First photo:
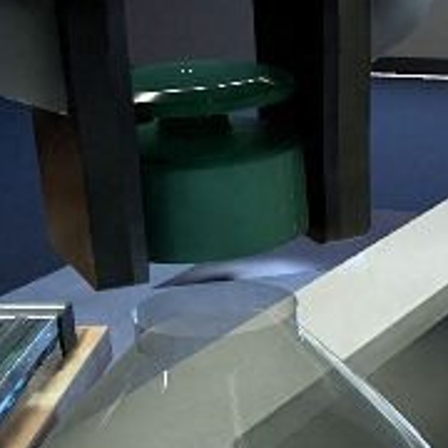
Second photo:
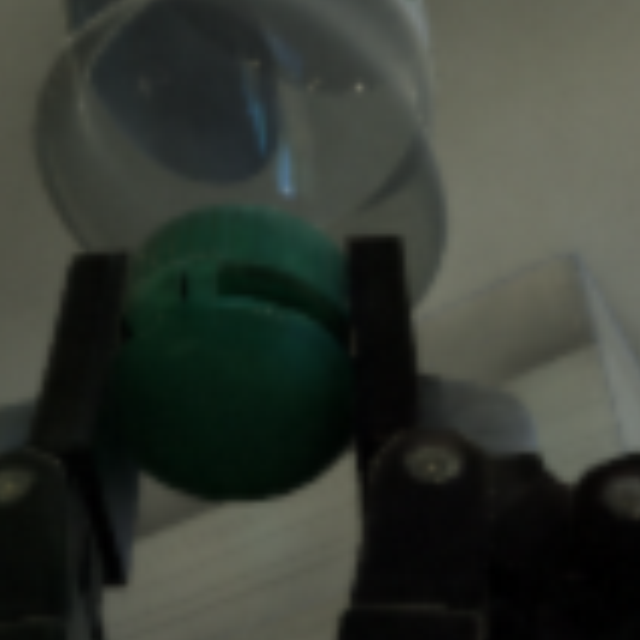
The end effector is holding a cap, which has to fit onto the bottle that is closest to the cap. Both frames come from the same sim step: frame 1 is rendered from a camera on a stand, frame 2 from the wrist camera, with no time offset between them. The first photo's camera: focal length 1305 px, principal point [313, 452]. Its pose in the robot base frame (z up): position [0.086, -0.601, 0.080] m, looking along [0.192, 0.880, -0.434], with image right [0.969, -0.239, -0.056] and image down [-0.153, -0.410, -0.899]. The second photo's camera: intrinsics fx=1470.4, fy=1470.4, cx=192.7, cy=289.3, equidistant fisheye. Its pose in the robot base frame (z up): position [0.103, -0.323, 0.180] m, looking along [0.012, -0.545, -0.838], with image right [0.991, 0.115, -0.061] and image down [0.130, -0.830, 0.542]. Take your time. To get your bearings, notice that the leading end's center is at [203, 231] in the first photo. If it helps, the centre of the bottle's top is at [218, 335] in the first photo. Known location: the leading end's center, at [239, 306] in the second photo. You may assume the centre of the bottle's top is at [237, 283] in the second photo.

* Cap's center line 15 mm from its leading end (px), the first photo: [193, 124]
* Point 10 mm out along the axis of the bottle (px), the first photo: [211, 268]
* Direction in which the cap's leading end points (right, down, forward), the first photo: [0.05, 0.89, 0.45]
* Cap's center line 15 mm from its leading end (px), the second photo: [235, 380]
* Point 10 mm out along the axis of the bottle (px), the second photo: [234, 326]
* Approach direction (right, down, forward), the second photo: [0.06, -0.54, 0.84]
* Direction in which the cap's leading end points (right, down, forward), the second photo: [0.06, -0.55, 0.83]
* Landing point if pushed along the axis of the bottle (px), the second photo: [243, 248]
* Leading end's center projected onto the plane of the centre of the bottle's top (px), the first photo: [212, 323]
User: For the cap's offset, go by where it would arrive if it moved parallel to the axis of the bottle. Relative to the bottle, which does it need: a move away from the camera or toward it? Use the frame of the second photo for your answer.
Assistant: away
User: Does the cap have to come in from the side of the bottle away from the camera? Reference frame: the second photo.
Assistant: No
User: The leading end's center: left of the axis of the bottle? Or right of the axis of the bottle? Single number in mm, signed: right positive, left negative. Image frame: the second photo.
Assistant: 0.6
